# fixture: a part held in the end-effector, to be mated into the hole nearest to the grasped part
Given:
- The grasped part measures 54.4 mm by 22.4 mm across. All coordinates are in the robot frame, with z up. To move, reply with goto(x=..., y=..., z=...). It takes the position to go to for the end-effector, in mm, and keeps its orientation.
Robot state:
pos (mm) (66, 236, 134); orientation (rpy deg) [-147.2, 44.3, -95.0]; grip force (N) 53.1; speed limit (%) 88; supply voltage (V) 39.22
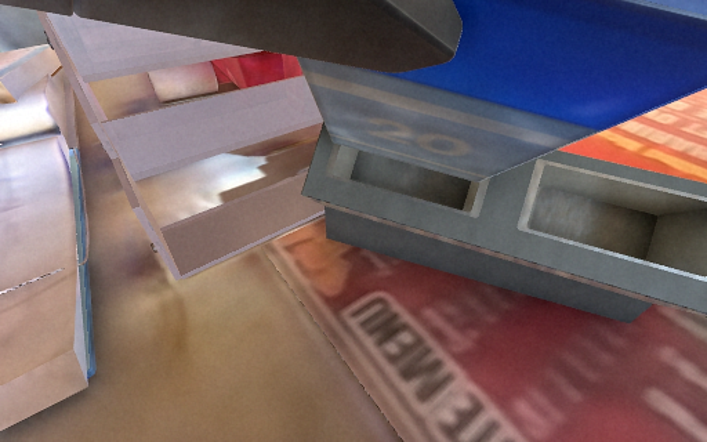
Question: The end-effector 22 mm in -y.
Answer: goto(x=66, y=214, z=134)
